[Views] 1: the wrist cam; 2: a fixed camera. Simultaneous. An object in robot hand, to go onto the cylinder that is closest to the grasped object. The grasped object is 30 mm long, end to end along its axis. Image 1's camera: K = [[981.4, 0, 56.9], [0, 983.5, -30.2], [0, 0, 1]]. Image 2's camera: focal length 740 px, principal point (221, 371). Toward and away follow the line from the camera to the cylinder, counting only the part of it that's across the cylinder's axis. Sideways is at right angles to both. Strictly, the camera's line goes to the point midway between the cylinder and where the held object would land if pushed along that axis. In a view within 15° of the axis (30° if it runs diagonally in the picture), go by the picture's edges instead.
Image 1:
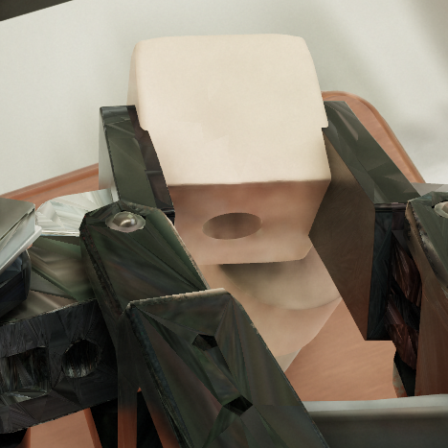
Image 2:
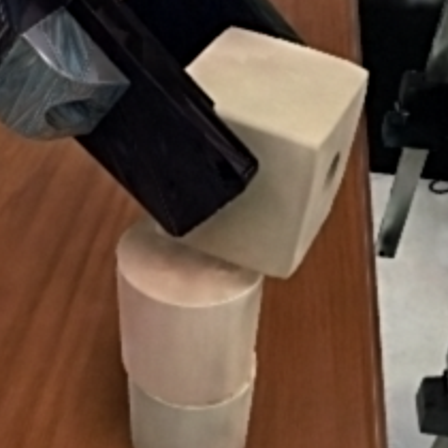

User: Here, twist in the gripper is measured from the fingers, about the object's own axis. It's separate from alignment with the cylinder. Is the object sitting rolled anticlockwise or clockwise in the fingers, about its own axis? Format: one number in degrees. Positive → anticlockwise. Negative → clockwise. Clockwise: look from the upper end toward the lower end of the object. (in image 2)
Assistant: 0

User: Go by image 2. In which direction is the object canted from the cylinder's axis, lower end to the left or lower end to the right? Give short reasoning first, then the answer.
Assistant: Lower end at (248, 218)
20 mm back along its center line: (263, 129)
If it were straight, that would be at (259, 128)
The difference has a component of 4.0 px to the right
At about 5.56 px/mm, that's 4.0 / 5.56 = 0.7 mm
Its upper end leans asin(0.7 / 20) = 2° that way, so its lower end points to the left
=> Left

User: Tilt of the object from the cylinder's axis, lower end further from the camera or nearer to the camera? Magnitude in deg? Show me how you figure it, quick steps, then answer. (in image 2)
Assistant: Lower end at (248, 218)
20 mm back along its center line: (263, 129)
If it were straight, that would be at (259, 128)
The difference has a component of 0.8 px nearer to the camera
At about 2.99 px/mm, that's 0.8 / 2.99 = 0.3 mm
Its upper end leans asin(0.3 / 20) = 1° that way, so its lower end points further from the camera
=> 1° further

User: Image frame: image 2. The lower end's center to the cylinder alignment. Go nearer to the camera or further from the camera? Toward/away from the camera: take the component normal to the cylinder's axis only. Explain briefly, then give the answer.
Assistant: Image 2: lower end at (248, 218), cylinder at (191, 252)
Image 1: lower end at (210, 192), cylinder at (284, 228)
Let g be the gap along the axis, d the offset away from image 2's camera, and s the offset to the right in image 2
s ≈ 10.5 mm
In image 2 it looks 7.6 mm out along the axis: 0.77 g + 0.64 d - 0.03 s = 7.6
In image 1 it looks -0.1 mm out along the axis: 0.44 g - 0.7 d + 0.56 s = -0.1
Solving: g = 2.1 mm, d = 9.9 mm
=> Nearer
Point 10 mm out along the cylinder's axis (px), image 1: (295, 205)
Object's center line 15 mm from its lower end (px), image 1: (220, 151)
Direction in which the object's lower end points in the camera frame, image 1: [0.00, 0.64, 0.76]
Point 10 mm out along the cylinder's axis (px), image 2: (193, 210)
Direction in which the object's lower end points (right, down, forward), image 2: [-0.11, 0.64, 0.76]
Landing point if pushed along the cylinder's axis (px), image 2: (247, 226)
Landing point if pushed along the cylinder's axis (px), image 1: (209, 197)
